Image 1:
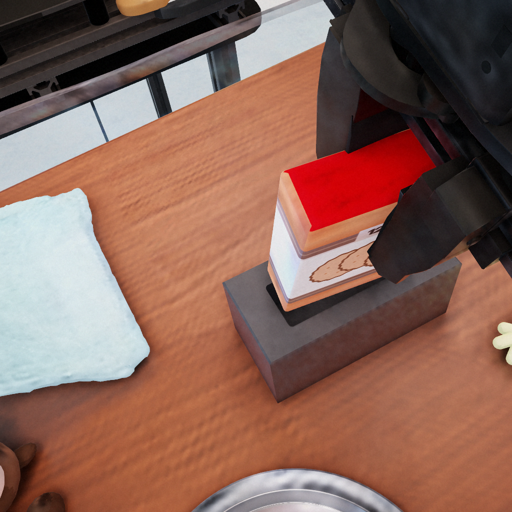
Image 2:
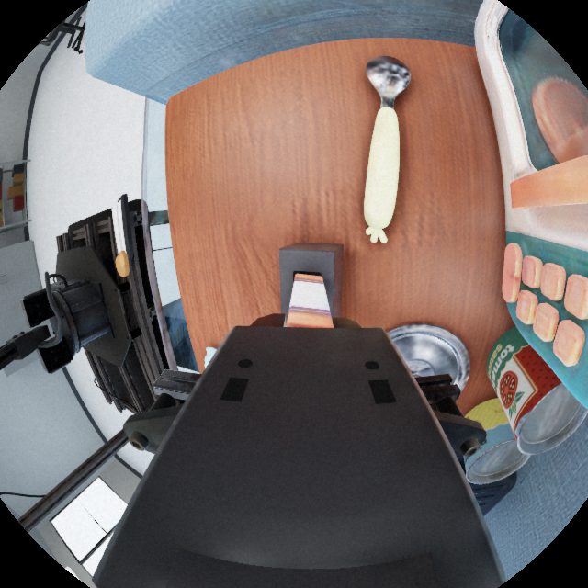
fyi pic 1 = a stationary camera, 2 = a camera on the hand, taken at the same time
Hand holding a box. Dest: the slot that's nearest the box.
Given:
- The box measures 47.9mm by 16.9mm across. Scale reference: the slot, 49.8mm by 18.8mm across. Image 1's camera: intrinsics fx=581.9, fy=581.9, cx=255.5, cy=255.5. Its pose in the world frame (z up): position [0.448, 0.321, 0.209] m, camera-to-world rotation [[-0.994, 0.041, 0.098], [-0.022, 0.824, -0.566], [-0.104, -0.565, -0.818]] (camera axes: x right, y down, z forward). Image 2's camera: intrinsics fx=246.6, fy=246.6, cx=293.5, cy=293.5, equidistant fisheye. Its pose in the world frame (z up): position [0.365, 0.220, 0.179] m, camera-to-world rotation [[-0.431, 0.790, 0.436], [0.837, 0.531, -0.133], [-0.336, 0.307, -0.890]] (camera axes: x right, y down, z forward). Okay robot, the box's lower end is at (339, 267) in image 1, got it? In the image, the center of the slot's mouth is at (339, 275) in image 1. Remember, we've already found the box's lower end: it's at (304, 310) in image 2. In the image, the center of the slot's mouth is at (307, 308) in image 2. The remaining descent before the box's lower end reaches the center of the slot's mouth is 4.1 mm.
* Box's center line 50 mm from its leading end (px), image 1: (370, 207)
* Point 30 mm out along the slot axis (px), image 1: (340, 222)
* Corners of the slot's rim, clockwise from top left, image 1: (264, 286), (384, 227), (415, 263), (290, 327)
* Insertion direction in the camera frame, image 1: [0.10, 0.57, 0.82]
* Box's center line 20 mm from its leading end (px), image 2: (304, 323)
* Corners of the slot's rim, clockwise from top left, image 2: (292, 270), (321, 272), (320, 343), (294, 339)
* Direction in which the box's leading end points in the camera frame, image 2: [0.05, -0.33, 0.94]
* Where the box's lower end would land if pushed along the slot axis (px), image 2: (306, 307)
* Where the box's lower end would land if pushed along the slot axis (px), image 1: (339, 273)
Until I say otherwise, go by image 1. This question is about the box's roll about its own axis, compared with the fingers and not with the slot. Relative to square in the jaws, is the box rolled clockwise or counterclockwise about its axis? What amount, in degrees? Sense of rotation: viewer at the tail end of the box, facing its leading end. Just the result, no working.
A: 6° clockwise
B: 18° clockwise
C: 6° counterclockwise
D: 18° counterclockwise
A
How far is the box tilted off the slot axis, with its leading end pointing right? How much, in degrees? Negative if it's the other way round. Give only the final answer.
-9
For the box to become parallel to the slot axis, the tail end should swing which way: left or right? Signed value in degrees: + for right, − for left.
-9
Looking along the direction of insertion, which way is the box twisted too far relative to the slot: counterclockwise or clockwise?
clockwise
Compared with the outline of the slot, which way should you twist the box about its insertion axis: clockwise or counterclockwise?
Twist it counterclockwise.
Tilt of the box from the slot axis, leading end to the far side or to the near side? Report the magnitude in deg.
Far side, 14°
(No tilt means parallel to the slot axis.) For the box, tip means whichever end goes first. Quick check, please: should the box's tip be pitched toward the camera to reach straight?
Yes
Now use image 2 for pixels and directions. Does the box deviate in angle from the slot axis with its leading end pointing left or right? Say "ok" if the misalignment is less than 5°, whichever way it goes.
Left
